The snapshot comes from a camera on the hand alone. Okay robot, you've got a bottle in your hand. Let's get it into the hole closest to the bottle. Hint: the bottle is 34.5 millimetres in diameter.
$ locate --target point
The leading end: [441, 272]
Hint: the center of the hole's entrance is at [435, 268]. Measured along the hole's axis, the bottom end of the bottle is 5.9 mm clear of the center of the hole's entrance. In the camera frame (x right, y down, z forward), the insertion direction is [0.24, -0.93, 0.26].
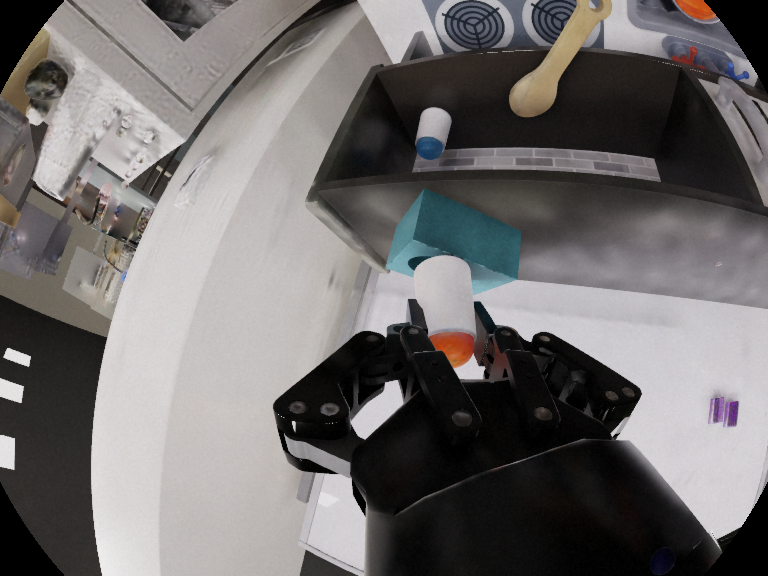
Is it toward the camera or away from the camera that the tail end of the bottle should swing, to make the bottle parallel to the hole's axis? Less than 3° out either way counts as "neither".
Away
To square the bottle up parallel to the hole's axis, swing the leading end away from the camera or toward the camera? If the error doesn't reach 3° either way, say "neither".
Toward
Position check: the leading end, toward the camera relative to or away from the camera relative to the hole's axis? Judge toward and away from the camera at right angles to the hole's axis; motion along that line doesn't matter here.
Toward
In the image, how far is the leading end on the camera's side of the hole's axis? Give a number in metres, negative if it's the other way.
+0.0116
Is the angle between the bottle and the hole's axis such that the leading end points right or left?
Left
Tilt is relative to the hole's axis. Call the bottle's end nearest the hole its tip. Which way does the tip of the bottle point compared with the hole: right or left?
Left
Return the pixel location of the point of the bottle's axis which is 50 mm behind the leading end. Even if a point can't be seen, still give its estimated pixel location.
[448, 350]
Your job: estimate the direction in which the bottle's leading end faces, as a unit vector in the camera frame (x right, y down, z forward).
[0.03, -0.84, 0.55]
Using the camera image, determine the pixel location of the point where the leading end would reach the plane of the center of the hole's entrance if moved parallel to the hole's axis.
[443, 263]
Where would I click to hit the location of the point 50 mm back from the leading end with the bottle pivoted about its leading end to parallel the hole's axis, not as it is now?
[424, 353]
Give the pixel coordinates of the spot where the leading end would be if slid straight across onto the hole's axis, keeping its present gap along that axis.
[434, 277]
